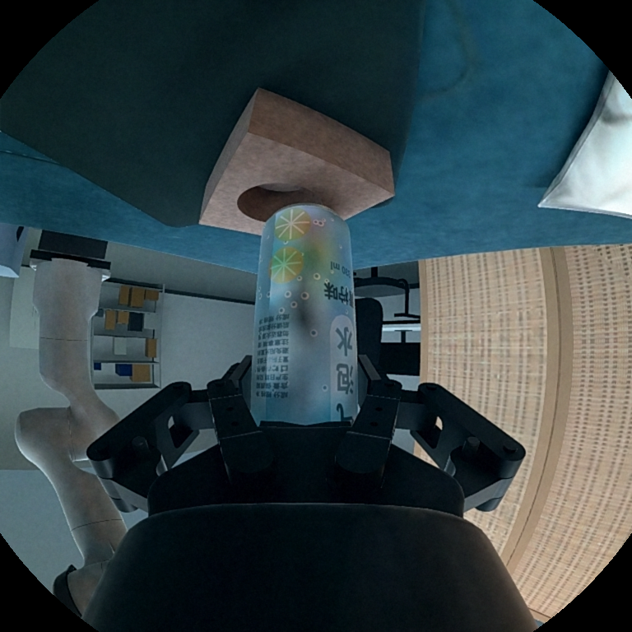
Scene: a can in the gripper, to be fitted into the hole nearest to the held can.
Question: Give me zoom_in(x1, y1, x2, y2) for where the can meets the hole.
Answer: zoom_in(80, 70, 450, 440)
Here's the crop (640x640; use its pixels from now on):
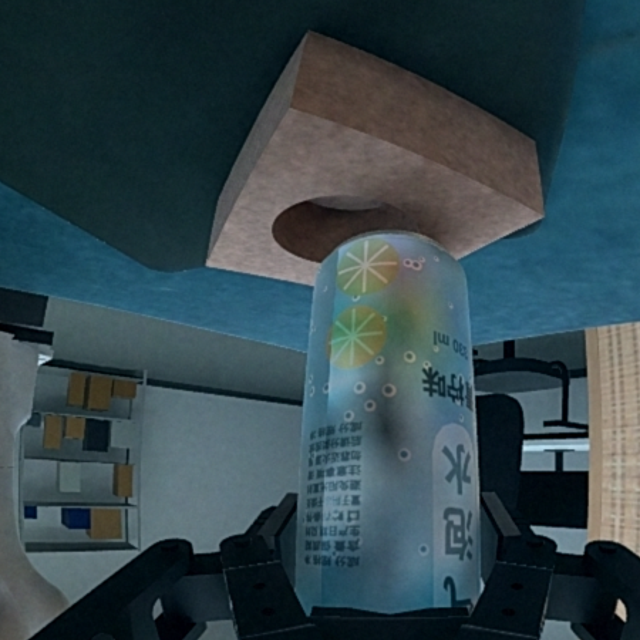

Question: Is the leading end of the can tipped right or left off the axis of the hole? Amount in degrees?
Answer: 0 degrees

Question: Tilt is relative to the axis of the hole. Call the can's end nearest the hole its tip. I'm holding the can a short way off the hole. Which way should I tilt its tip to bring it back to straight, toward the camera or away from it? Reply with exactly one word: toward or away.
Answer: toward
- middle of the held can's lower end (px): (390, 270)
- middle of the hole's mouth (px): (345, 235)
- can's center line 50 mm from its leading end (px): (387, 395)
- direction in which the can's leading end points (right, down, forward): [0.00, -0.96, 0.29]
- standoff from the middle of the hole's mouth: 14.5 mm
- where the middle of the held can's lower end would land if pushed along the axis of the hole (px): (391, 237)
